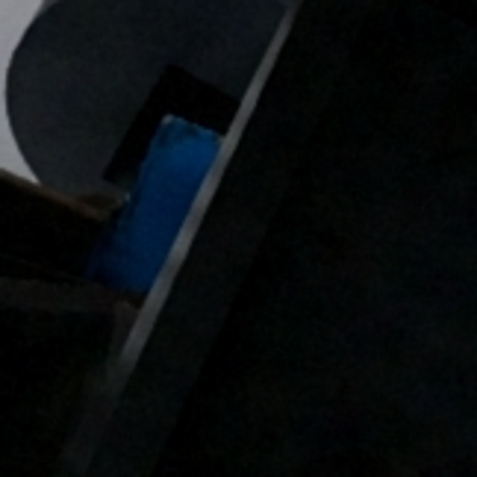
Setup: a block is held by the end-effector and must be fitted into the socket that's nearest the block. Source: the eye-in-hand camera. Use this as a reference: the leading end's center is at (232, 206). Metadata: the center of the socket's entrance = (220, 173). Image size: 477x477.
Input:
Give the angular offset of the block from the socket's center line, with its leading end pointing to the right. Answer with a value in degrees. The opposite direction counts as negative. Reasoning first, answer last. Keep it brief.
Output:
Leading end at (232, 206)
10 mm back along its center line: (221, 239)
If it were straight, that would be at (223, 237)
The difference has a component of 0.9 px to the left
At about 4.09 px/mm, that's 0.9 / 4.09 = 0.2 mm
Its tail end leans asin(0.2 / 10) = 1° that way, so its leading end points to the right
So: 1
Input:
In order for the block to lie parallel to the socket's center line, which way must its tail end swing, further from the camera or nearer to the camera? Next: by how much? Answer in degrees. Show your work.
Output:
Leading end at (232, 206)
10 mm back along its center line: (221, 239)
If it were straight, that would be at (223, 237)
The difference has a component of 1.7 px further from the camera
At about 2.3 px/mm, that's 1.7 / 2.3 = 0.7 mm
Its tail end leans asin(0.7 / 10) = 4° that way, so its leading end points nearer to the camera
So: 4 degrees nearer
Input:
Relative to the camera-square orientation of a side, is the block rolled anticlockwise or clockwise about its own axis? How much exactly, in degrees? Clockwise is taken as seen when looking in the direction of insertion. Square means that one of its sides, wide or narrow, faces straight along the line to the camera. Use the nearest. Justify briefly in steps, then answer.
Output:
Across its leading end, its midline runs from (140, 166) to (321, 245)
Square to the camera, that would run from (138, 175) to (327, 237)
So it's rolled about 10° clockwise
So: 10 degrees clockwise
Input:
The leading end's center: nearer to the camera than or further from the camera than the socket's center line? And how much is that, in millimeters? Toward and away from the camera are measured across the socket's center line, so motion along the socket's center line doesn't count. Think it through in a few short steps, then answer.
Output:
Leading end at (232, 206), socket at (220, 173)
Gap along the axis ≈ 9.7 mm
Pushed straight in, it lands at (241, 177)
Its miss has a component of 2.3 px nearer to the camera
Scale that way ≈ 2.45 px/mm
Offset = 2.3 / 2.45 = 0.9 mm
So: 0.9 mm nearer
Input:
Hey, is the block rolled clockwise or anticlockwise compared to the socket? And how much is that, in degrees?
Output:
6 degrees anticlockwise
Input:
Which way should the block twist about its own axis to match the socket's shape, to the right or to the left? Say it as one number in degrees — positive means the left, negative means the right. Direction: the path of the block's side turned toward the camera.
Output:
-6
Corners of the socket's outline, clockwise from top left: (169, 62), (362, 168), (259, 257), (99, 178)
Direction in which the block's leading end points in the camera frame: [0.28, -0.83, 0.48]
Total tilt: 4 degrees
